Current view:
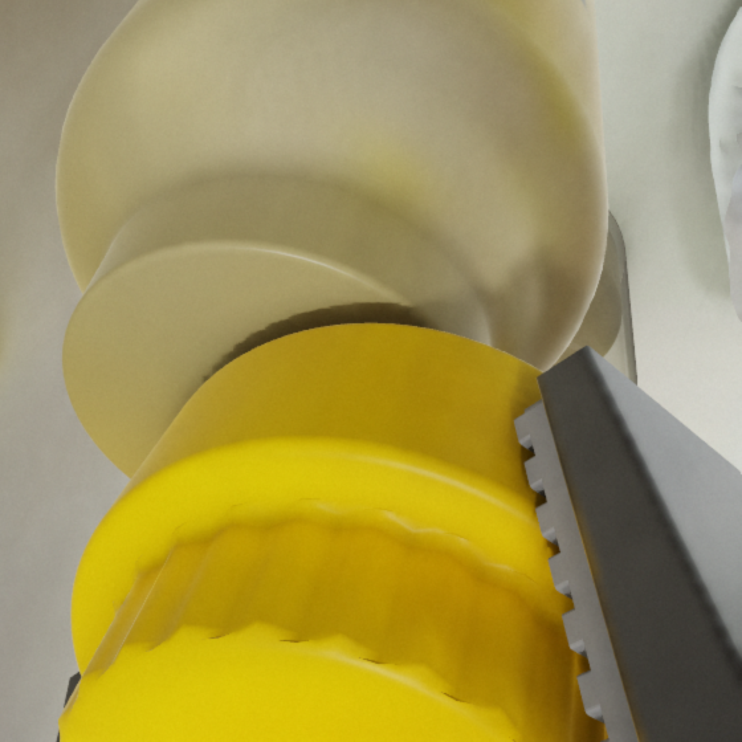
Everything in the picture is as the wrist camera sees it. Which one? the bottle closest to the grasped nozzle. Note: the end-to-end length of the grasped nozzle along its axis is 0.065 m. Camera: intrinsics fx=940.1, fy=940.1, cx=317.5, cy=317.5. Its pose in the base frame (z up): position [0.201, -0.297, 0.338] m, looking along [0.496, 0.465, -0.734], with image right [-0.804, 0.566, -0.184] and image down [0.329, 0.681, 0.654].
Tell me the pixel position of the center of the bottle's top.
[265, 418]
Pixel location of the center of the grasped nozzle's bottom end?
[397, 550]
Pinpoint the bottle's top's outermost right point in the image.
[478, 468]
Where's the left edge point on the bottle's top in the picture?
[57, 370]
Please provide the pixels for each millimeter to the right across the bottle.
8.6
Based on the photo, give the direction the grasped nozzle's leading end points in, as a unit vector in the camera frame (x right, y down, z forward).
[0.26, -0.44, 0.86]
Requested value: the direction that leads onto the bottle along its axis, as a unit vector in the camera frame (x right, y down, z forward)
[0.18, -0.65, 0.73]
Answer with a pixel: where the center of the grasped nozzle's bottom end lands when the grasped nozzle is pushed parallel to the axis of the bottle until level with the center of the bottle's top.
[411, 453]
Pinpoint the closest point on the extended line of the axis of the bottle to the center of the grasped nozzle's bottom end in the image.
[237, 511]
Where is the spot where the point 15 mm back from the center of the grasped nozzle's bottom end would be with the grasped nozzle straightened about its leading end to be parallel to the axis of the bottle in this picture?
[377, 686]
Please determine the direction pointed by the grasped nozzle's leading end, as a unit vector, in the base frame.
[0.08, 0.24, -0.97]
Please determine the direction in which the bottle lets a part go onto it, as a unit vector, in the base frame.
[0.00, 0.00, -1.00]
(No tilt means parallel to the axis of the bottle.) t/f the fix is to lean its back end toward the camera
false
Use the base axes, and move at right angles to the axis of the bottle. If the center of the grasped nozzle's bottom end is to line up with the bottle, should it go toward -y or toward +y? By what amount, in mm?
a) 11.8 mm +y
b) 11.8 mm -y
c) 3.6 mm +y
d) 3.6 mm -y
b
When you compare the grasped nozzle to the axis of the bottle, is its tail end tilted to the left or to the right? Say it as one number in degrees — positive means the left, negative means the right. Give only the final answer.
6
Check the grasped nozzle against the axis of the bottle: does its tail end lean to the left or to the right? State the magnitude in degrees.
6° left
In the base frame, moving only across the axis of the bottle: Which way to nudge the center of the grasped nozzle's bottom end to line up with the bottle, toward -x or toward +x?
+x
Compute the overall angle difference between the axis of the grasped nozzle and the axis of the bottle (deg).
15
